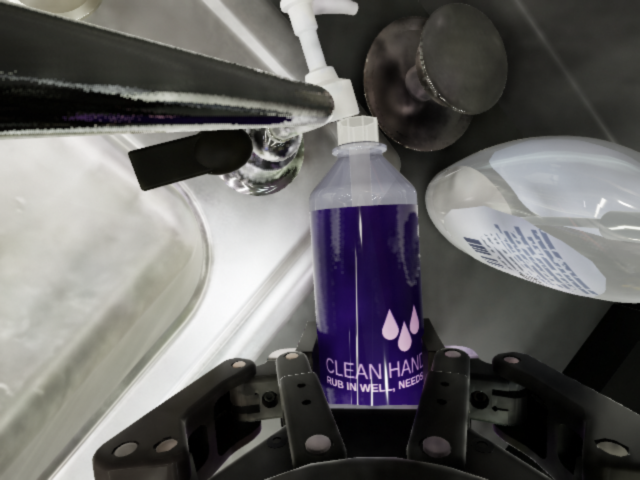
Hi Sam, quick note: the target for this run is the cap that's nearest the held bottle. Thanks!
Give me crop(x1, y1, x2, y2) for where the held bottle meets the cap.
crop(210, 20, 430, 240)
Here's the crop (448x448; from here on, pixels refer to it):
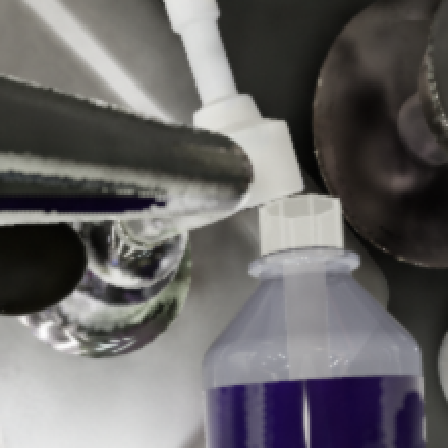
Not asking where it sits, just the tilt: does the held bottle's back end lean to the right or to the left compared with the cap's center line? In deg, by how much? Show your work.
Leading end at (300, 207)
30 mm back along its center line: (308, 346)
If it were straight, that would be at (336, 339)
The difference has a component of 28.9 px to the left
At about 4.54 px/mm, that's 28.9 / 4.54 = 6.4 mm
Its back end leans asin(6.4 / 30) = 12° that way, so its leading end points to the right
Answer: Left, 12°
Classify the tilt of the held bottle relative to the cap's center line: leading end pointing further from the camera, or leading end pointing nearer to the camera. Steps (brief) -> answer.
If it were straight, the held bottle would be seen about 90° from end-on
It's seen about 75° from end-on
Its back end leans 90 - 75 = 15° nearer to the camera, so its leading end points further from the camera
Answer: Further
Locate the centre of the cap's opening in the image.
(250, 207)
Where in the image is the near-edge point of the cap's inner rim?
(248, 207)
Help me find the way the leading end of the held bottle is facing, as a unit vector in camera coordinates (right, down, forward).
[-0.06, -1.00, -0.03]
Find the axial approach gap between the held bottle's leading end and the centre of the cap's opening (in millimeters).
3.2 mm
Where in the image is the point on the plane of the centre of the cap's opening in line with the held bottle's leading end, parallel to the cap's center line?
(296, 193)
